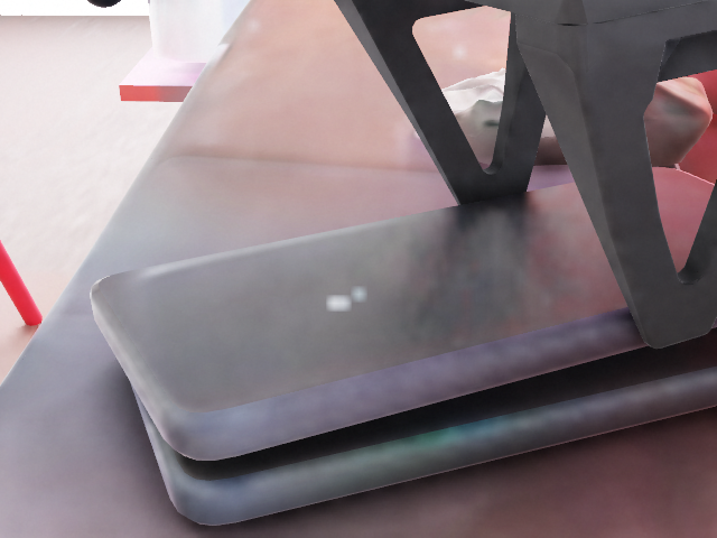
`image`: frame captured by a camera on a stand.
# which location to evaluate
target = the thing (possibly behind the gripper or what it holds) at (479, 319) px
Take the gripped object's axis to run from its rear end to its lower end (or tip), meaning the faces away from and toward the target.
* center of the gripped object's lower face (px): (466, 305)
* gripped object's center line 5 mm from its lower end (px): (465, 285)
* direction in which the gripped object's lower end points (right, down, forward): [0.08, 0.92, 0.38]
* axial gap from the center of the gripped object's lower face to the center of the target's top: 7.5 mm
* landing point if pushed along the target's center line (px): (466, 332)
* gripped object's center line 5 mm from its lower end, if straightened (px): (467, 286)
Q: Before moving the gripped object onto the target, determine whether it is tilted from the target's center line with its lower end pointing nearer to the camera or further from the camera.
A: nearer
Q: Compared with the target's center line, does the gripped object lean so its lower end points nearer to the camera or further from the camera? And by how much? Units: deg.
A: nearer, 5.5°
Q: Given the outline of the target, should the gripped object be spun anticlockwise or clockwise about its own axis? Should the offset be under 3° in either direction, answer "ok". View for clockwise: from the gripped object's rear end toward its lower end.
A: ok
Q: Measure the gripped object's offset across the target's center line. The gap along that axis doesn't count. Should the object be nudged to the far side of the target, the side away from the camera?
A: Yes
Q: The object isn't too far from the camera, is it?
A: No, it isn't.
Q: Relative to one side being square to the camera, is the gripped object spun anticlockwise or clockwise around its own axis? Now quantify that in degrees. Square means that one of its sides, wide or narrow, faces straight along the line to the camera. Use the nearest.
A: anticlockwise, 23.3°
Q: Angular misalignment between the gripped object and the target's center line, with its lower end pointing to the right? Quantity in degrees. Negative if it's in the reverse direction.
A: 4.5
